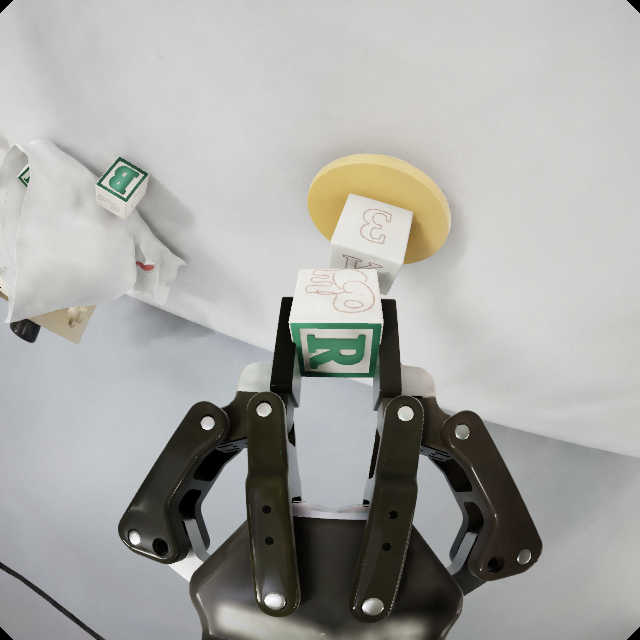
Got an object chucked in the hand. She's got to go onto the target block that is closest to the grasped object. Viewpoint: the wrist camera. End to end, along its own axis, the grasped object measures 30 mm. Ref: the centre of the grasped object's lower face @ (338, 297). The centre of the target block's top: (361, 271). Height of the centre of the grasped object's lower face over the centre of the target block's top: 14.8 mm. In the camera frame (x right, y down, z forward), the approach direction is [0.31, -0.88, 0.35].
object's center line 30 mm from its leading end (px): (336, 352)
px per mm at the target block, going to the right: 2.3
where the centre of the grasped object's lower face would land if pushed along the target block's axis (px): (348, 268)
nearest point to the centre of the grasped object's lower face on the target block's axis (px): (352, 300)

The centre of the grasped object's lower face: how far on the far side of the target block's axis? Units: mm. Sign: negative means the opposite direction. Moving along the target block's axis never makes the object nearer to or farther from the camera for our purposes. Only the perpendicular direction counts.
1.0

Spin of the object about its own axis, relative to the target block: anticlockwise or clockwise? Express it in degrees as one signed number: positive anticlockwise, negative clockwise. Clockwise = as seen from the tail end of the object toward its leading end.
10

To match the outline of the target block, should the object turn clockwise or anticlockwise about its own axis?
clockwise

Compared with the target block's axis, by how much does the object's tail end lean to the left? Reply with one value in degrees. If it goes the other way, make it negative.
-11

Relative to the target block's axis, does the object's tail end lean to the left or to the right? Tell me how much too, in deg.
right, 11°

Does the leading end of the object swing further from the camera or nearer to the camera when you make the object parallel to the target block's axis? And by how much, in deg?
nearer, 26°

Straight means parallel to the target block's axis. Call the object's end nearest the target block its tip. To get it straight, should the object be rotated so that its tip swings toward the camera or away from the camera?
Toward the camera
